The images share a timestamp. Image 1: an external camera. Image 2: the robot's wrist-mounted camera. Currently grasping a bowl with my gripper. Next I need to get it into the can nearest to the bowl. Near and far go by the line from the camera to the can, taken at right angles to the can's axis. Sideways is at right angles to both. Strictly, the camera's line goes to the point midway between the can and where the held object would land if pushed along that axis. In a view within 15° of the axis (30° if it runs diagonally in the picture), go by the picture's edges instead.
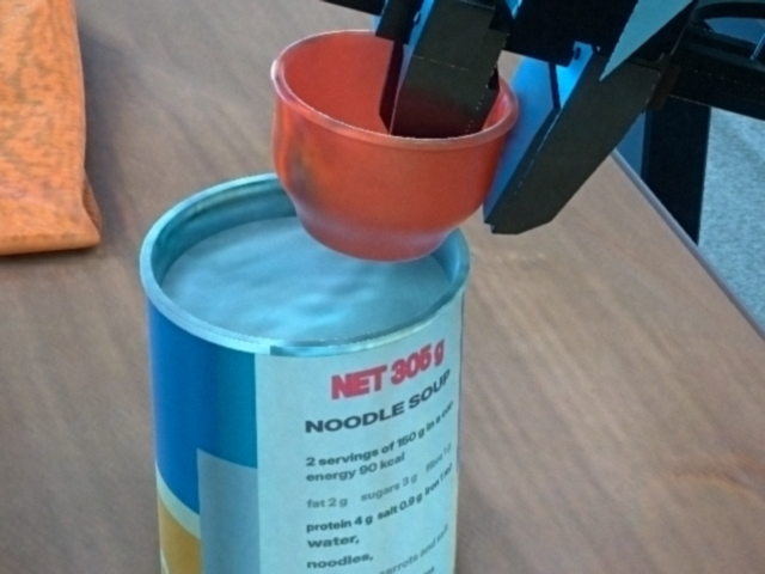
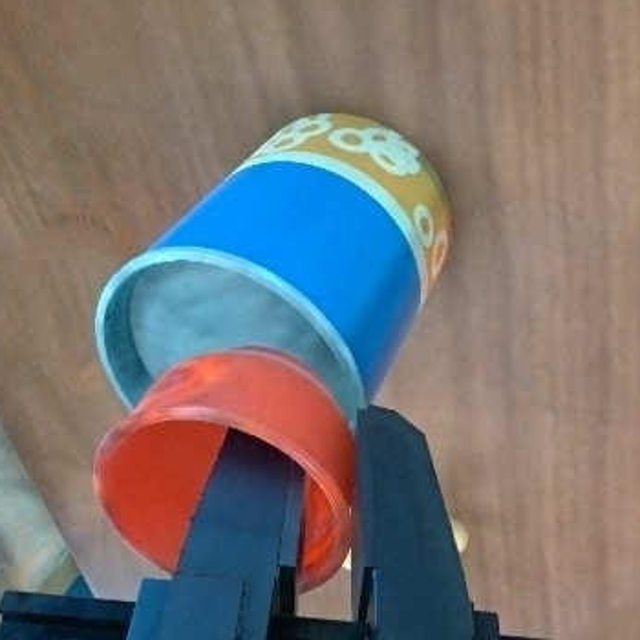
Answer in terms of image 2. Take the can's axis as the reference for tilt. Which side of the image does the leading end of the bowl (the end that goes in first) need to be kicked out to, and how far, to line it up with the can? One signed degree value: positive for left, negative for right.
-7°
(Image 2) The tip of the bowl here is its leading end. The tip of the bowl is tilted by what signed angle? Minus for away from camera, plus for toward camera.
-5°
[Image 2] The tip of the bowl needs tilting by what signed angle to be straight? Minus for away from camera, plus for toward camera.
+5°
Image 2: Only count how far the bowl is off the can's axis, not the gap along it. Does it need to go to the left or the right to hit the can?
left
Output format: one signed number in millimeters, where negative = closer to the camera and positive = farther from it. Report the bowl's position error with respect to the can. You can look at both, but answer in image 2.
-8.3
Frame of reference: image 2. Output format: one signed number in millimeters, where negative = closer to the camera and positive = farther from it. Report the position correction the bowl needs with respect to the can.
8.3
